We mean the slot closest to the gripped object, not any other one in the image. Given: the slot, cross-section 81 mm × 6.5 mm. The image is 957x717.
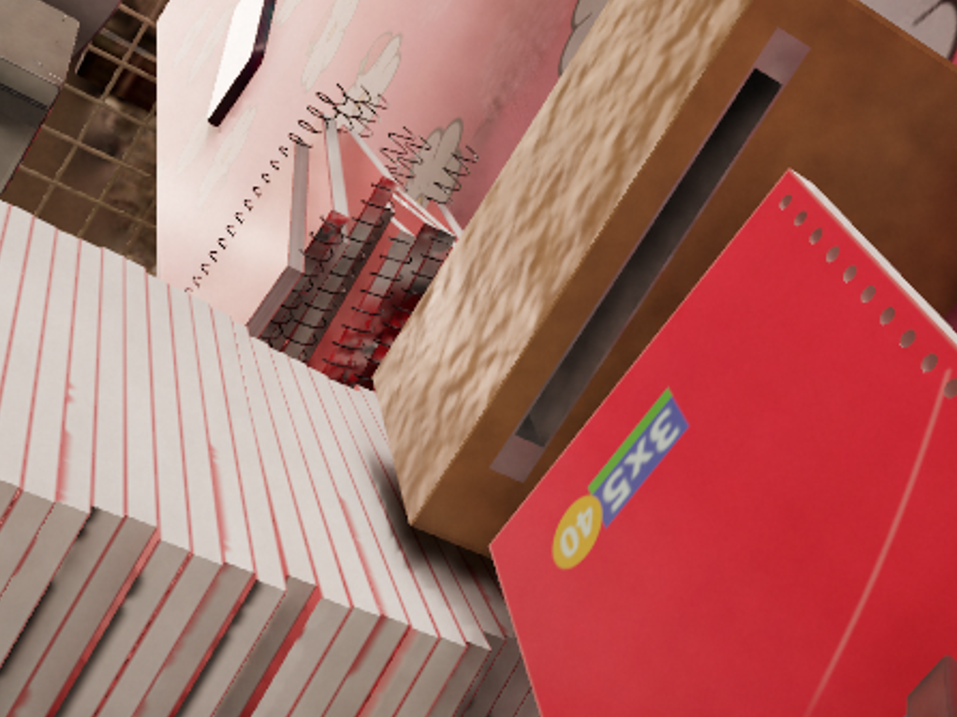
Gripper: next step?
Tilt the gripped object's tail end 3° up in the image, pivoting on its leading end. Turn it 4° counterclockwise, as seen from its tail end. Move the gripped object 9 mm right and 4 mm up in the image. Then guide it straight in.
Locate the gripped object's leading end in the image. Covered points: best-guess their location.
(647, 370)
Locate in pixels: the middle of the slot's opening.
(645, 263)
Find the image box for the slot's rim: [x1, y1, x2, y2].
[514, 67, 782, 447]
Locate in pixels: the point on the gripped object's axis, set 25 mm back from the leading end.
(694, 455)
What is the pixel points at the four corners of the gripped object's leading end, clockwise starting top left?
(789, 167), (814, 185), (515, 558), (488, 545)
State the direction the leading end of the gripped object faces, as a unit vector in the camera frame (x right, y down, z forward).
[-0.25, -0.40, 0.88]
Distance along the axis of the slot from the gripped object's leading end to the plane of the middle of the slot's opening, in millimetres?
32 mm
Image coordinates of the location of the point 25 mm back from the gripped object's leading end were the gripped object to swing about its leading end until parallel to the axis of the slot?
(695, 447)
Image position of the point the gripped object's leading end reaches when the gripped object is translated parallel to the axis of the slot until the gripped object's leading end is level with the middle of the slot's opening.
(596, 289)
